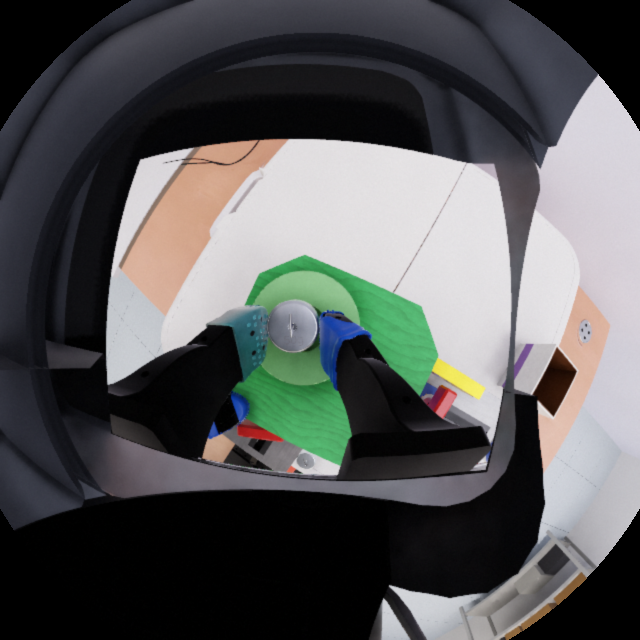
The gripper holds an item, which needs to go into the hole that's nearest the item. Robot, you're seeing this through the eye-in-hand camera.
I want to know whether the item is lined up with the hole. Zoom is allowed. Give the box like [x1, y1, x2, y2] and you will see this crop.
[250, 280, 360, 390]
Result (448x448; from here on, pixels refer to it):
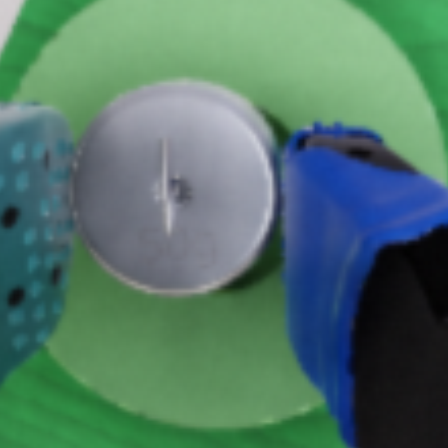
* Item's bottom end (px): (186, 176)
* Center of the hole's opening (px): (208, 193)
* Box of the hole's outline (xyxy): [111, 92, 309, 295]
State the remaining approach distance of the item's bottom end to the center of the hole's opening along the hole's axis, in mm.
Can't tell exactly when looking along the axis: probably 5 to 21 mm. A side view would settle it.
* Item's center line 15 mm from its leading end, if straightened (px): (155, 168)
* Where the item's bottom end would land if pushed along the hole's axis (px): (214, 183)
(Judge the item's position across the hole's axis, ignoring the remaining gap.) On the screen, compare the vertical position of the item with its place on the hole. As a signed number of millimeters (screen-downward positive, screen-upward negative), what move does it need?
+1.4 mm
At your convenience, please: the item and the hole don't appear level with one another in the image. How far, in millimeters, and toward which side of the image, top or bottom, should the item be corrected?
Toward the bottom, 1.4 mm
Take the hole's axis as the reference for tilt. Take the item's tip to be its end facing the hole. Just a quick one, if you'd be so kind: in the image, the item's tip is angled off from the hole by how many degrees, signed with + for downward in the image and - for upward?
-10.4°
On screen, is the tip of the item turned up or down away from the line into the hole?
up
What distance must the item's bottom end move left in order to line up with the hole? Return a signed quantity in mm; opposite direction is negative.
0.8
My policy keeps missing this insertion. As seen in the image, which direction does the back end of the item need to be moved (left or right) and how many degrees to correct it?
Left, 7.3 degrees
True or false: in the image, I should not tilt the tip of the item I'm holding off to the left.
True
